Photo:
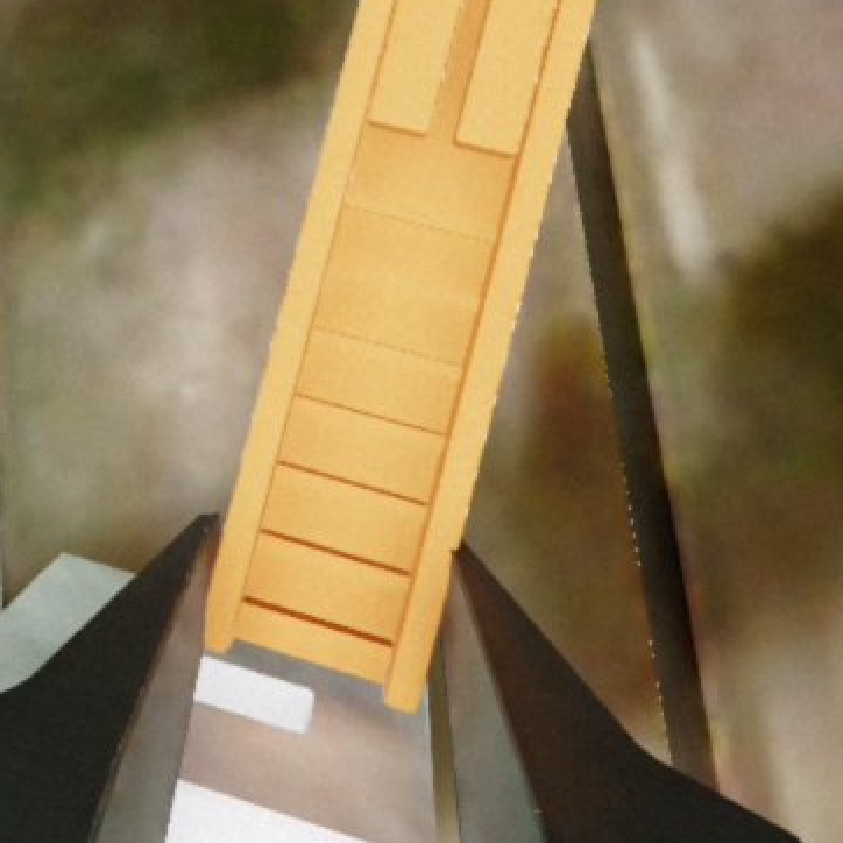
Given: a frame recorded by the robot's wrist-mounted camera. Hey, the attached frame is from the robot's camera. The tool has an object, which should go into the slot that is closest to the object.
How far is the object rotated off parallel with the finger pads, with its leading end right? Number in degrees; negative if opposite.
-11

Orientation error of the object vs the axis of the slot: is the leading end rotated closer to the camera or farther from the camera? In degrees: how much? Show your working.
If it were straight, the object would be seen about 62° from end-on
It's seen about 66° from end-on
Its tail end leans 66 - 62 = 4° farther from the camera, so its leading end points closer to the camera
Answer: Closer, 4 degrees

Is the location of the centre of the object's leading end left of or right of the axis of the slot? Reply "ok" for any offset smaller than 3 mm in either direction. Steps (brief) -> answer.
Leading end at x=305, y=666, slot at x=202, y=677
Gap along the axis ≈ 3.8 mm
Pushed straight in, it lands at x=295, y=708
Its miss has a component of 97.9 px right
Scale that way ≈ 11.7 px/mm
Offset = 97.9 / 11.7 = 8.4 mm
Answer: Right

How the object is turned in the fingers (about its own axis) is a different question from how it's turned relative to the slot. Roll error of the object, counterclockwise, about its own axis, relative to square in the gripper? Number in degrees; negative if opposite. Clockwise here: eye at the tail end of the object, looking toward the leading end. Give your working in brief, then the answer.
Across its leading end, its midline runs from x=198, y=632 to x=414, y=700
Square in the fingers, that would run from x=198, y=634 to x=414, y=698
So it's rolled about 2° clockwise
Answer: -2

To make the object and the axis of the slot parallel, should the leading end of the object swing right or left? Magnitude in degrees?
Right, 1 degree

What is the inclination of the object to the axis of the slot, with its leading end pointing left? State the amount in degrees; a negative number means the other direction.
1
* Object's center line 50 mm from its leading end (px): x=449, y=98
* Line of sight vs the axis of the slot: 60 degrees
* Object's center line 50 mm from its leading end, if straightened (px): x=441, y=88
